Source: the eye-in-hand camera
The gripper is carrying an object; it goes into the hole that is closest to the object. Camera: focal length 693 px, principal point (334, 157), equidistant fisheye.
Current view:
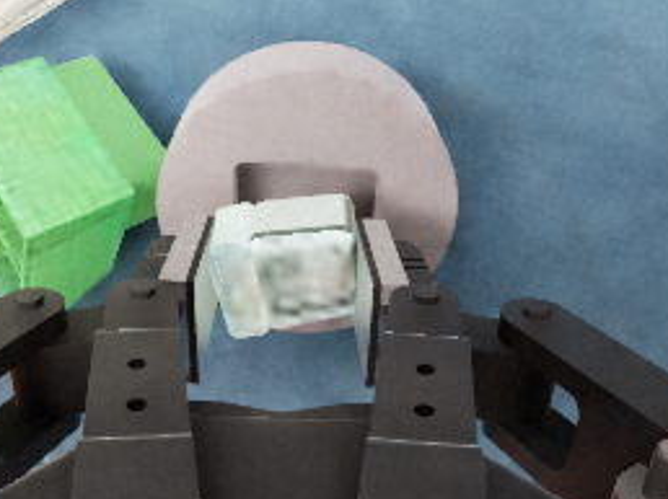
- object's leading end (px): (289, 241)
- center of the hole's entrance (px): (307, 215)
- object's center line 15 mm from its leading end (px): (289, 272)
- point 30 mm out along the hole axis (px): (308, 283)
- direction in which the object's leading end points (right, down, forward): [-0.05, -0.36, 0.93]
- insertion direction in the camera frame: [-0.04, -0.42, 0.91]
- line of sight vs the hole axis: 30 deg
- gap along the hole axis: 12.5 mm
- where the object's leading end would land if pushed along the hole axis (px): (290, 215)
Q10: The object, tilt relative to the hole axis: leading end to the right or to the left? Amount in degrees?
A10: 1 deg left
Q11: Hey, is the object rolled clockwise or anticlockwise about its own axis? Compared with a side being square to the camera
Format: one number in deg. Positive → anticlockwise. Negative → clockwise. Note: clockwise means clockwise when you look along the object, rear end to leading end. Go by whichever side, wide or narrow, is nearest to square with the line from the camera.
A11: +11
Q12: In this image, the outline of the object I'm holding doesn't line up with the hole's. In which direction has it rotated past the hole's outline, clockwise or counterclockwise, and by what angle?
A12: Counterclockwise, 11°.
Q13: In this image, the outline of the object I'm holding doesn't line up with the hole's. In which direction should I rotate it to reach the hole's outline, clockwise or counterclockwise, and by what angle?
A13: Clockwise, 11°.
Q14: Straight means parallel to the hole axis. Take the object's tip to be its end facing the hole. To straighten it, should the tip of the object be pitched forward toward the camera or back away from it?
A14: The tip should be pitched forward toward the camera.
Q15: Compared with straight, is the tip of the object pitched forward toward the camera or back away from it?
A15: The tip is pitched back away from the camera.
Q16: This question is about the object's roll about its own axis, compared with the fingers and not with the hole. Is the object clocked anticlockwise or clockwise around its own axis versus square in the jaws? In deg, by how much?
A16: 12 deg anticlockwise
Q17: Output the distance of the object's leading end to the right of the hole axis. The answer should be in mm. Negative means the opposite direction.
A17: -4.4
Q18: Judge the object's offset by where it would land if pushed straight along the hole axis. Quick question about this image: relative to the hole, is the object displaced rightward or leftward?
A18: It's displaced leftward.
